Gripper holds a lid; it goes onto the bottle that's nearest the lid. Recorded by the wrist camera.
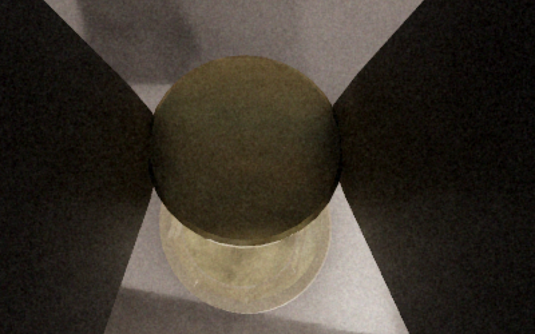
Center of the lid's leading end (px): (243, 155)
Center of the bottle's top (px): (237, 229)
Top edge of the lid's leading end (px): (241, 74)
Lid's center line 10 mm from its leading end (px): (243, 142)
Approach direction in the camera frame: [0.14, 0.17, 0.98]
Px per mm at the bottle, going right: 4.5
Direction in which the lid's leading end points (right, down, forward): [0.08, 0.32, 0.94]

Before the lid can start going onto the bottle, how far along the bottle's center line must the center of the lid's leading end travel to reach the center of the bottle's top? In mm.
Hard to tell when looking along the axis: about 3 to 14 mm. A look from the side would settle it.
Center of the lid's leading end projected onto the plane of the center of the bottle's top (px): (245, 158)
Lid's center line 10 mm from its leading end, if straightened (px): (240, 150)

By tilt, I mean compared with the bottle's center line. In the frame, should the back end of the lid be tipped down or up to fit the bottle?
down

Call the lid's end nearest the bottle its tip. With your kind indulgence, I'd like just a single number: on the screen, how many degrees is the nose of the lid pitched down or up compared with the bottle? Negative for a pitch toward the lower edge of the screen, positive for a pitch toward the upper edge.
-9°

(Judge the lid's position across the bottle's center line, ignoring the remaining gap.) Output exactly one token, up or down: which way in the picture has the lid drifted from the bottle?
up

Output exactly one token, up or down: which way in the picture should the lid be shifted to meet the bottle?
down

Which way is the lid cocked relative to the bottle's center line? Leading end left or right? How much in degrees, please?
3° left
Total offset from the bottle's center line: 15.7 mm
